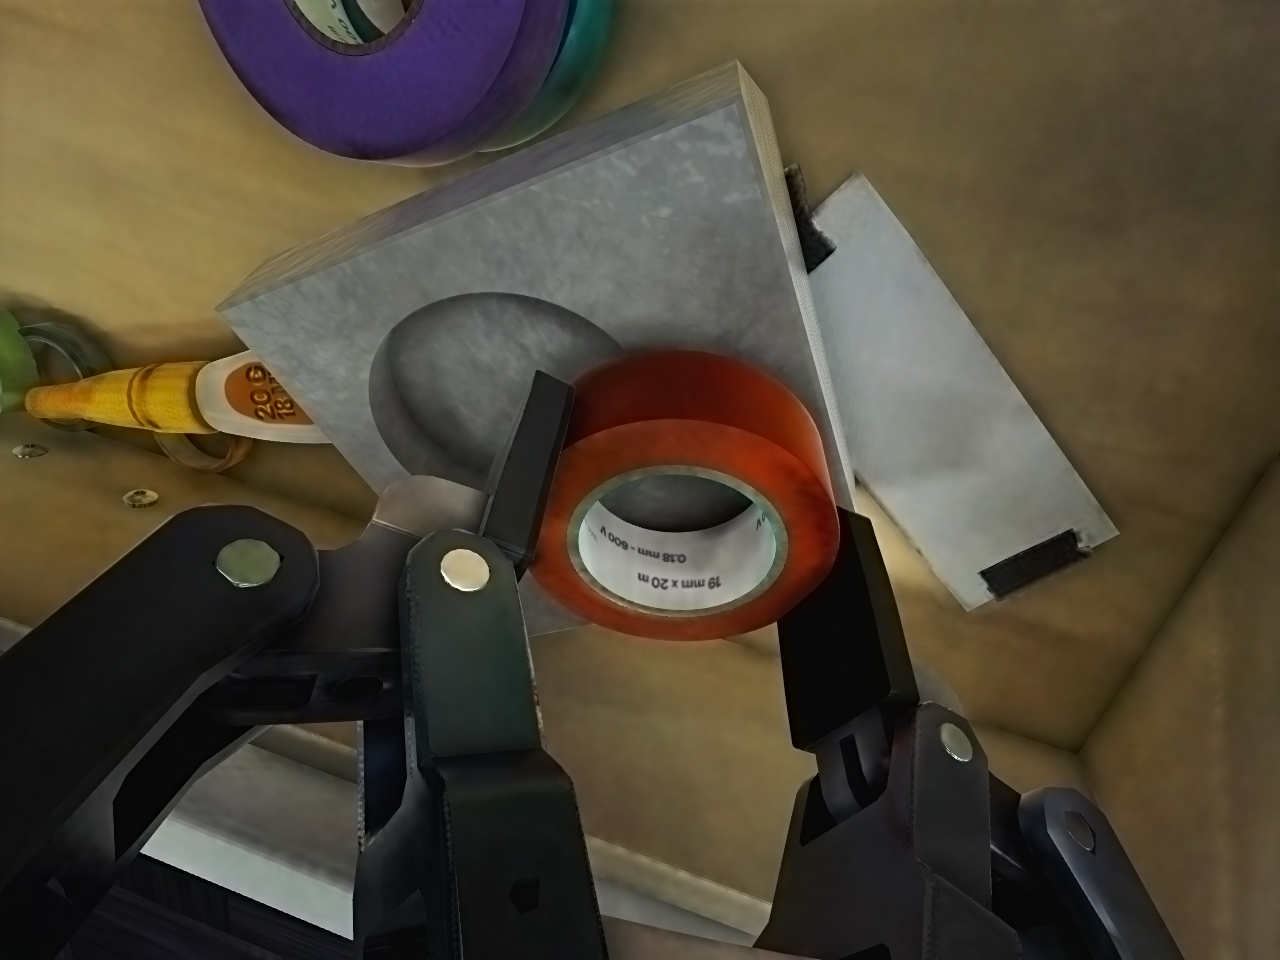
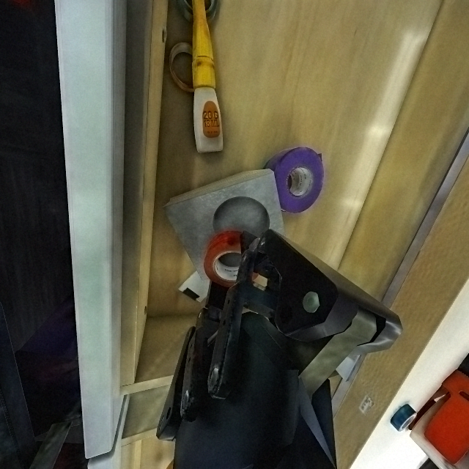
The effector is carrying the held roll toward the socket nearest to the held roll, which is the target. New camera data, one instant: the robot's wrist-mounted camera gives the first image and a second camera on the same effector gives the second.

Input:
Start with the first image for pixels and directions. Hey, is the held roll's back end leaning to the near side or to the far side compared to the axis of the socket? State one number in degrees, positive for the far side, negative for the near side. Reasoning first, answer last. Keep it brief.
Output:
Leading end at (675, 472)
10 mm back along its center line: (674, 510)
If it were straight, that would be at (673, 511)
The difference has a component of 0.4 px to the near side
At about 4.16 px/mm, that's 0.4 / 4.16 = 0.1 mm
Its back end leans asin(0.1 / 10) = 1° that way, so its leading end points to the far side
So: -1
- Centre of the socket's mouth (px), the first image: (516, 424)
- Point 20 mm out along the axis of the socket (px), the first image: (492, 500)
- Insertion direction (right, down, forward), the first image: [0.07, -0.68, 0.73]
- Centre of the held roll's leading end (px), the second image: (232, 253)
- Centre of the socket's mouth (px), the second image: (240, 225)
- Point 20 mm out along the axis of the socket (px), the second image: (241, 235)
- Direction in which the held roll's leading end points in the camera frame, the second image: [0.00, -0.49, 0.87]
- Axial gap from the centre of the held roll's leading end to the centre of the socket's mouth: 5.1 mm
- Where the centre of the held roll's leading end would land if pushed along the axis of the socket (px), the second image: (232, 251)
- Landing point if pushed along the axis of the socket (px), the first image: (676, 453)
